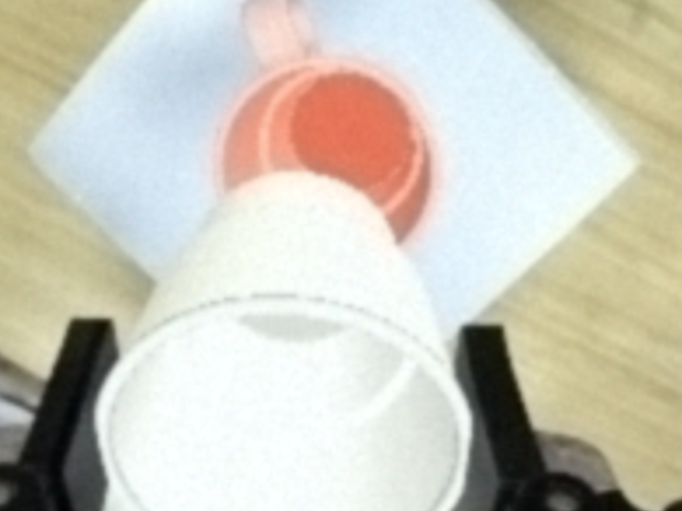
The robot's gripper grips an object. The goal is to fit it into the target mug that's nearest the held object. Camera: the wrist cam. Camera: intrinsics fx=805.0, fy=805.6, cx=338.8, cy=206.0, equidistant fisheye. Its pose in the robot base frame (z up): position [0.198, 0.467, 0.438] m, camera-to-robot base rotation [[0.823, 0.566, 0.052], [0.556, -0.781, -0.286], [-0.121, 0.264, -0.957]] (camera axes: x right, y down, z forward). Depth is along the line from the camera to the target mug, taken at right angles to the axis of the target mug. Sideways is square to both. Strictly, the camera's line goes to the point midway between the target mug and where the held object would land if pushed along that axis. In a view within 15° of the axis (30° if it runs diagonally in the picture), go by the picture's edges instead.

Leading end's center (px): x=296, y=262
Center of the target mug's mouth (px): x=324, y=172
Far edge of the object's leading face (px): x=252, y=335
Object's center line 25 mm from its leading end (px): x=291, y=322
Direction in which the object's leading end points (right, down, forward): [-0.01, -0.43, 0.90]
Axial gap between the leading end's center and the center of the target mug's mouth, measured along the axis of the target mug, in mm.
Hard to tell from this far: about 24 to 47 mm. A closer look would settle it.
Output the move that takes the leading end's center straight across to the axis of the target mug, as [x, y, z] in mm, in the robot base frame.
[-6.1, 11.3, 0.0]
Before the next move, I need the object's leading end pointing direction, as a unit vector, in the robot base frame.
[-0.21, 0.07, -0.98]
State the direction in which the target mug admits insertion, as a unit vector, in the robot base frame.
[0.00, 0.00, -1.00]
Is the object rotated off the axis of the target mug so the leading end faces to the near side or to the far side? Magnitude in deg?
Near side, 5°
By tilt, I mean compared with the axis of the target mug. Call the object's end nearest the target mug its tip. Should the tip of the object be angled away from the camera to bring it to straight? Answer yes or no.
yes
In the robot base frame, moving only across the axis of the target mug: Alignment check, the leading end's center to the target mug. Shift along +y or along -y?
+y
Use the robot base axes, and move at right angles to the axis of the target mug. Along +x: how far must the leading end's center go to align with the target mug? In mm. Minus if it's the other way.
-6
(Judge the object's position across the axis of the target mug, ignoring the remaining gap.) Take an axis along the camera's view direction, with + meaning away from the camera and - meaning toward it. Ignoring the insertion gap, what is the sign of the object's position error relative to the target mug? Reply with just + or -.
+
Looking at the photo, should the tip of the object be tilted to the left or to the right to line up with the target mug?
To the right.
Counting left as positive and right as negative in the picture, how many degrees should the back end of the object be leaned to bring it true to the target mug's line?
11°
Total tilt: 13°
